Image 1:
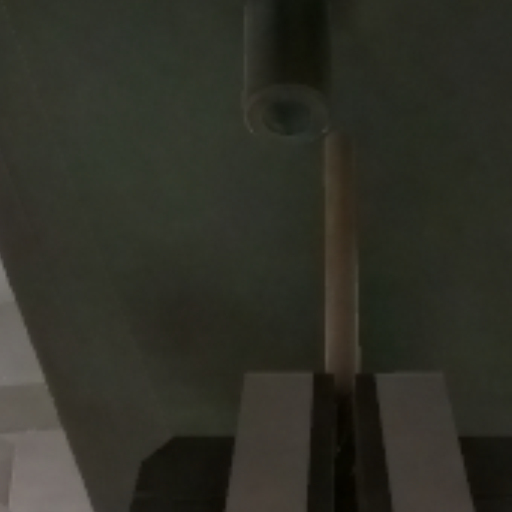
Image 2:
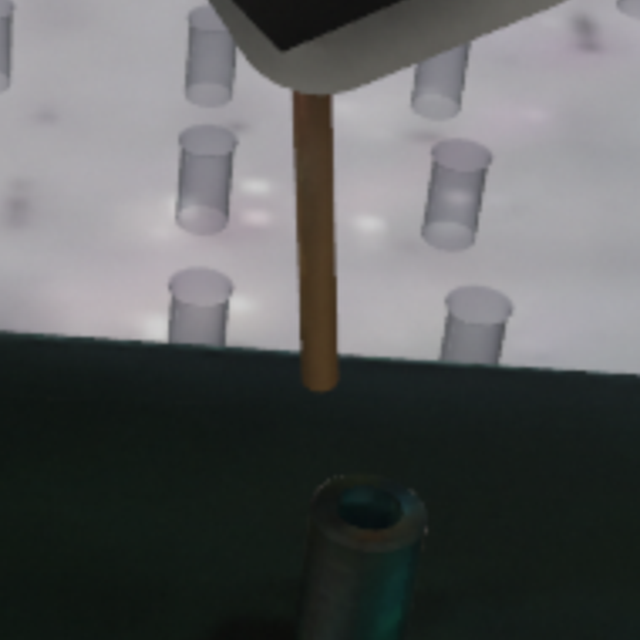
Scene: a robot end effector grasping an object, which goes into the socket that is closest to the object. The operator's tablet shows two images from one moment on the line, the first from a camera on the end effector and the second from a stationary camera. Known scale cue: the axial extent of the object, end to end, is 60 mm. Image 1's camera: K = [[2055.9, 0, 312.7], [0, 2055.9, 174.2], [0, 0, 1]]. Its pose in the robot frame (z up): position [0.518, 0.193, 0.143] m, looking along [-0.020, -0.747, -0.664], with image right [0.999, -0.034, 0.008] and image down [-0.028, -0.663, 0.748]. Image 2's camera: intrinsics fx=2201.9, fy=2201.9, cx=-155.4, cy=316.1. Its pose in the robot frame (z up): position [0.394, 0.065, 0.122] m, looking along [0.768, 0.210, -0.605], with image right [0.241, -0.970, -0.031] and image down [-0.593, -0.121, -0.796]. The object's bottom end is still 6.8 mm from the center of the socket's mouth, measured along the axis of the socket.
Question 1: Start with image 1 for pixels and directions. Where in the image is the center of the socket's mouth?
(288, 117)

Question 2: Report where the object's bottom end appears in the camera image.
(339, 139)

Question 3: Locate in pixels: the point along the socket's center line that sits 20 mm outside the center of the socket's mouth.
(288, 294)

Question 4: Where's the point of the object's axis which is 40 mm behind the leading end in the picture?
(344, 509)

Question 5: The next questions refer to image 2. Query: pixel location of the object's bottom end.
(320, 382)

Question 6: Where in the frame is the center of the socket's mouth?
(369, 507)

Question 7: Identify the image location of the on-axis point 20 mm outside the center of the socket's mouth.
(404, 273)

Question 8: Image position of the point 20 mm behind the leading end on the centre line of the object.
(313, 136)

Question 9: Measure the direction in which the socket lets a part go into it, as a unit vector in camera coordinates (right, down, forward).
[0.03, 0.80, 0.60]

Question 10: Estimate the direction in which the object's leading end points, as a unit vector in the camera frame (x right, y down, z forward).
[0.15, 0.80, 0.58]

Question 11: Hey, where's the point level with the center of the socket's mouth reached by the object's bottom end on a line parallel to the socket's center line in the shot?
(310, 457)

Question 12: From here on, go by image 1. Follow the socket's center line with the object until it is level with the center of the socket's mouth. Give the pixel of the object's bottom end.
(337, 82)

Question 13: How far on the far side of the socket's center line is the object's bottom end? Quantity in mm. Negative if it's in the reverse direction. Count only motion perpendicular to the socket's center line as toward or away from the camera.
-4

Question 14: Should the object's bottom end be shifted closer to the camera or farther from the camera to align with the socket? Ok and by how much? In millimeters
farther, 4 mm

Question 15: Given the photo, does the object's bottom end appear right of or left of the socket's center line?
right

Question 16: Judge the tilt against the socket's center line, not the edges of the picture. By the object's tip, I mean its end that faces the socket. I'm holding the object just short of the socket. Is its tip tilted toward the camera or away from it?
Away from the camera.

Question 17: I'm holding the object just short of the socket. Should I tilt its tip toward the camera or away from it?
Toward the camera.

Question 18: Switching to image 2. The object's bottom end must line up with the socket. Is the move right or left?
right

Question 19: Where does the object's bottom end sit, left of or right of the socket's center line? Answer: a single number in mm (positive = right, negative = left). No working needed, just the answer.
-4
